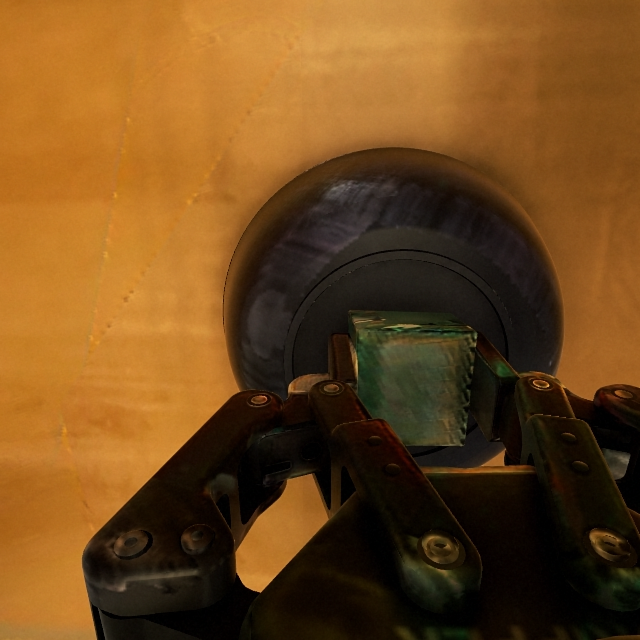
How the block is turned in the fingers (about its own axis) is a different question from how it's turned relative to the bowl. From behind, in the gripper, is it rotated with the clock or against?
with

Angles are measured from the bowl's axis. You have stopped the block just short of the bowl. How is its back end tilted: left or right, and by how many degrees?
Right, 5°

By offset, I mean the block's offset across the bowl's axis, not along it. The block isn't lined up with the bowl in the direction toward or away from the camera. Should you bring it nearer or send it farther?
Farther

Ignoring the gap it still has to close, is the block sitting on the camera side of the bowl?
Yes
